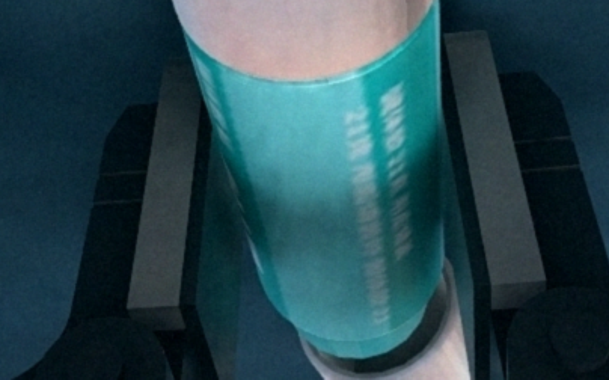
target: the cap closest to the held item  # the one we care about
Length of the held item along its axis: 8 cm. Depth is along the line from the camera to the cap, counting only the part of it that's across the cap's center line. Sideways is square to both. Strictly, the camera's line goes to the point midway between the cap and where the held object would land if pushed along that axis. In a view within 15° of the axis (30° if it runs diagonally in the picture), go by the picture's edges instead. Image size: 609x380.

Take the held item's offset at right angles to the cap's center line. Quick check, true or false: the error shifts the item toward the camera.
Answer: True
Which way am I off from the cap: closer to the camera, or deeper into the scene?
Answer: Closer to the camera.
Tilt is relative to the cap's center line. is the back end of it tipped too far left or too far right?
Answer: right
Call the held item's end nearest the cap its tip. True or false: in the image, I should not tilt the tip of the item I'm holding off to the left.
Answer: True
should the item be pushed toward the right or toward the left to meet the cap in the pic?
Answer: toward the right
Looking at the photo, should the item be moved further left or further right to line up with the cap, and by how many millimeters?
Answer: Further right, 1 mm
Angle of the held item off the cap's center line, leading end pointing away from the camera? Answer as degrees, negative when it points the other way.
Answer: 11
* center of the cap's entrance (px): (375, 302)
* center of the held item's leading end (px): (355, 288)
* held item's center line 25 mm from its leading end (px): (341, 198)
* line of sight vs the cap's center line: 34°
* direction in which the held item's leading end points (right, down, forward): [0.13, 0.65, 0.75]
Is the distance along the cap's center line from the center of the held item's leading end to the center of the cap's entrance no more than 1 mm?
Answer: no
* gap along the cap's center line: 9 mm
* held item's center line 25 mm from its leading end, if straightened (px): (292, 192)
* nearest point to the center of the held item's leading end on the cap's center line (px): (356, 274)
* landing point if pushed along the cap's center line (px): (374, 316)
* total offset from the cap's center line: 2 mm
